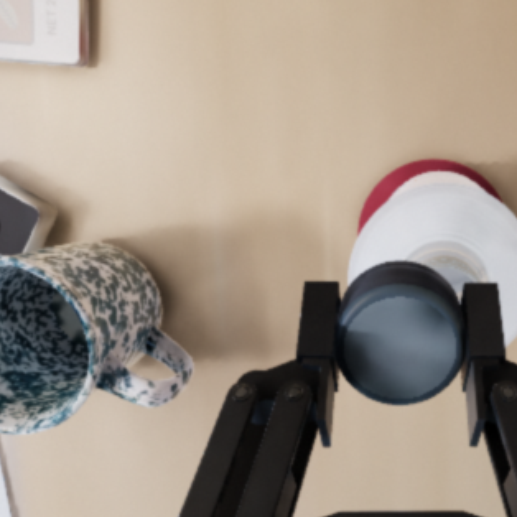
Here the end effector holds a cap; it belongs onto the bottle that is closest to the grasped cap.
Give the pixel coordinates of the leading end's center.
(400, 318)
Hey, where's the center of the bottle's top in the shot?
(443, 305)
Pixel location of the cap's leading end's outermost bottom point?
(400, 372)
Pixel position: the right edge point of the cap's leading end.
(461, 317)
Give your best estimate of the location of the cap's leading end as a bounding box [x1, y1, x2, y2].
[339, 260, 461, 372]
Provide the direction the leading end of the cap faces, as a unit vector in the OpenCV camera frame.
[-0.02, -0.31, 0.95]
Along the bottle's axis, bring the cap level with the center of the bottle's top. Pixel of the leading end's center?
(405, 295)
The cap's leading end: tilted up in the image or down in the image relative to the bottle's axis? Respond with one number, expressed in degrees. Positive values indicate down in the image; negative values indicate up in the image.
-8.2
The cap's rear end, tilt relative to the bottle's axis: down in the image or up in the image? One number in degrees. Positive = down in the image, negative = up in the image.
8.2
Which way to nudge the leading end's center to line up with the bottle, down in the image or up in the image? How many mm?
Down, 2.9 mm
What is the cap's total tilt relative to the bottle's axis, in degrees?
8.8 deg
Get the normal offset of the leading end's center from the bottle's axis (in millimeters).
11.7 mm
